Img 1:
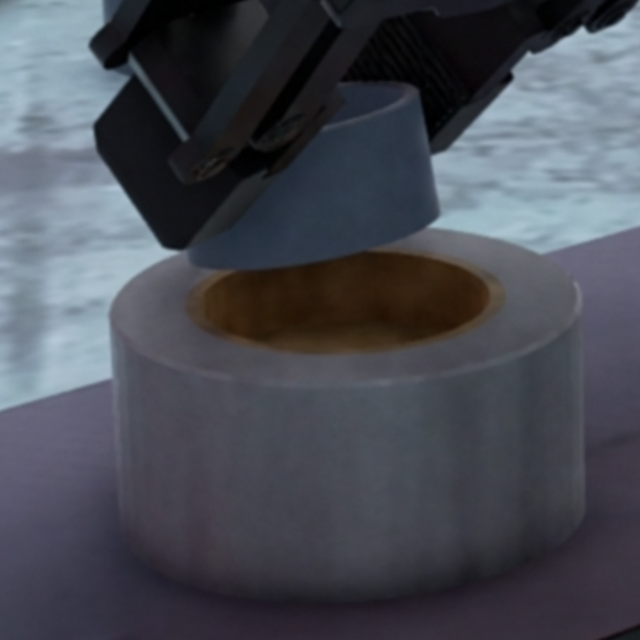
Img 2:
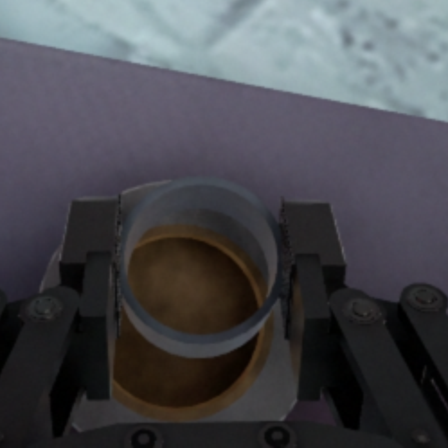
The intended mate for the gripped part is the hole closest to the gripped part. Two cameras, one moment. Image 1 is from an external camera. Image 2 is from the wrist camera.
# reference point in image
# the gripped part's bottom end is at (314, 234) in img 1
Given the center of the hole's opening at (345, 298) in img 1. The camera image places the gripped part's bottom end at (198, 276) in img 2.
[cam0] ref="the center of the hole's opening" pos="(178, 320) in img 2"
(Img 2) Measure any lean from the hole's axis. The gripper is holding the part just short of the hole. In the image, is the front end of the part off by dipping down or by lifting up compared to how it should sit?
down
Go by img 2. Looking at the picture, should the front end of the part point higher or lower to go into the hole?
higher
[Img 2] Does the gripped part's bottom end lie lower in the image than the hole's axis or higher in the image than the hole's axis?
higher
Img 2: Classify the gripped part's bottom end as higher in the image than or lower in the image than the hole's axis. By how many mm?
higher, 7.9 mm
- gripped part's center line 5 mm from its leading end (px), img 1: (306, 192)
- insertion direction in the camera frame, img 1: [0.03, 0.94, 0.34]
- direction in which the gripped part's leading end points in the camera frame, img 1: [0.18, 0.96, 0.22]
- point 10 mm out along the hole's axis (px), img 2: (179, 320)
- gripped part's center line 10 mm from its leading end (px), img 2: (200, 263)
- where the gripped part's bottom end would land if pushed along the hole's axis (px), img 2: (197, 278)
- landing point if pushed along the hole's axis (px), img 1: (315, 275)
